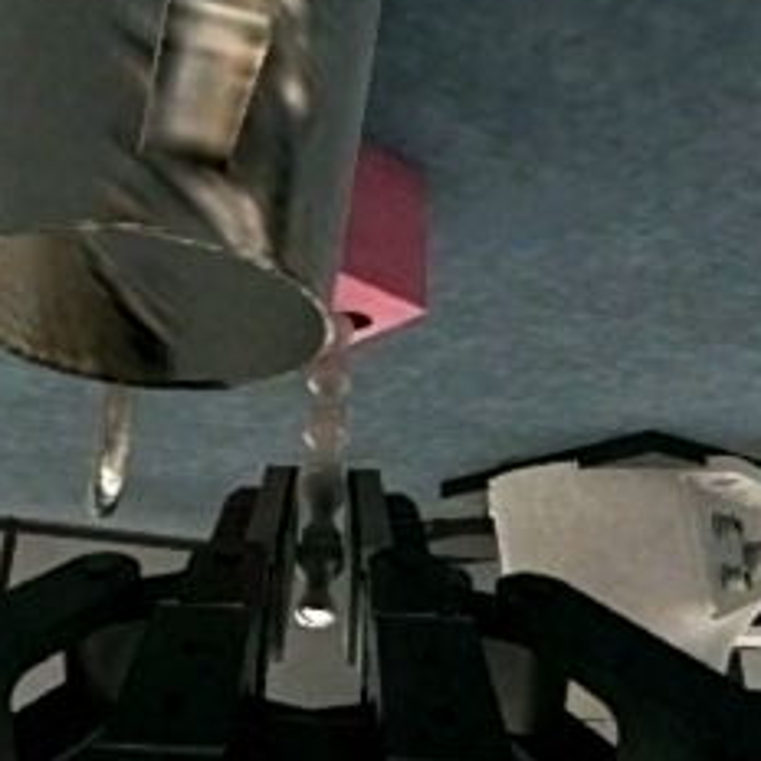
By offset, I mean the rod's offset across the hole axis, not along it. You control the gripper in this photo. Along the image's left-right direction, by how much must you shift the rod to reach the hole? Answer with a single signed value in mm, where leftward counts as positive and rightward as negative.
-4.2 mm

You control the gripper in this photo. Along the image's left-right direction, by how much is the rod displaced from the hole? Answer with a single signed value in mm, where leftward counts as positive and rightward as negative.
+4.2 mm

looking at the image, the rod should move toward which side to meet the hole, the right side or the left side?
the right side

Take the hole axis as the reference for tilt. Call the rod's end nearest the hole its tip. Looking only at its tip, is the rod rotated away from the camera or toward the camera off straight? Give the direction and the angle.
Away from the camera, 19°

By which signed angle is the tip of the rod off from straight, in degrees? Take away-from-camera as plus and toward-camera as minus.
+19°

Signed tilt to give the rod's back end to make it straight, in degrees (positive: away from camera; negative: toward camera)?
+19°
